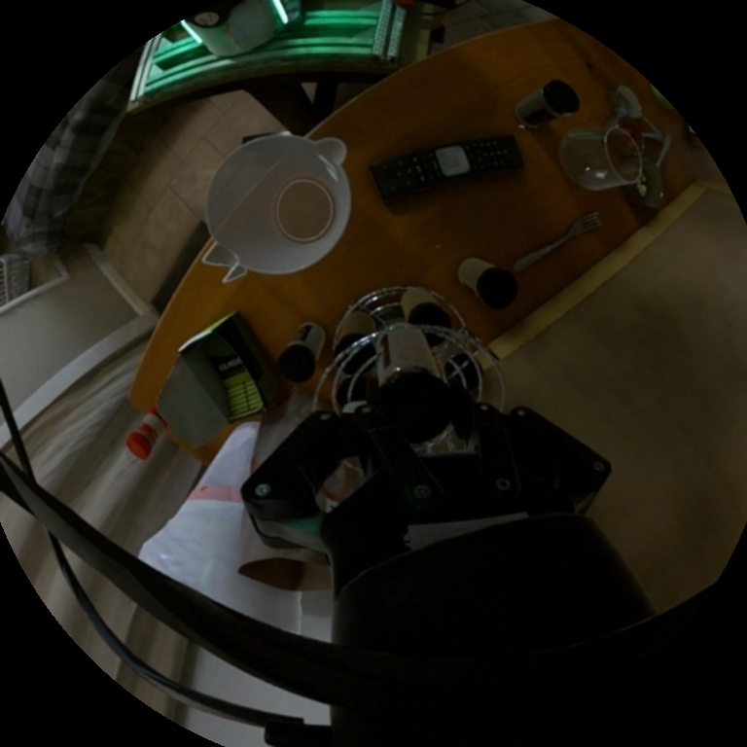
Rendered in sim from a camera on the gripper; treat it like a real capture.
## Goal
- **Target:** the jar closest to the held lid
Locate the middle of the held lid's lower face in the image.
(413, 402)

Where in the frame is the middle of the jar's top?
(411, 394)

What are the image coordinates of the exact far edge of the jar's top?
(416, 418)

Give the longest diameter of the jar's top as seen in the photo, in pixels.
66 px

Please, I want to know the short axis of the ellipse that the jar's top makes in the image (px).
53 px

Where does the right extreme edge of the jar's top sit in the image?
(443, 387)

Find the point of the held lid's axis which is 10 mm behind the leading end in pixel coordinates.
(416, 408)

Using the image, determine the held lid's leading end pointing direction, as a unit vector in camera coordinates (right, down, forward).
[0.00, -0.29, 0.96]

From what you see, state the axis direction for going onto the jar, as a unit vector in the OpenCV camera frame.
[0.00, -0.52, 0.86]

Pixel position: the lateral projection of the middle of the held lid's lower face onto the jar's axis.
(413, 401)

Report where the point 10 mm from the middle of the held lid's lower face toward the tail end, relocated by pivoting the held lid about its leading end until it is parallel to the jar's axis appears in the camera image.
(415, 412)

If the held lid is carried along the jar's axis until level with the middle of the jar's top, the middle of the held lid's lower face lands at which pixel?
(412, 394)

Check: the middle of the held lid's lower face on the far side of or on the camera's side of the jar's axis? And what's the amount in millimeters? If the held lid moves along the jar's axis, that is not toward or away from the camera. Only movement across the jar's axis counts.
0 mm

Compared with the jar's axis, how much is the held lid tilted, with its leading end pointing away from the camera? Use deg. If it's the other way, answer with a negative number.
14

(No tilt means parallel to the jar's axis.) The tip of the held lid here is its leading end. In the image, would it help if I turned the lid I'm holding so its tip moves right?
Yes
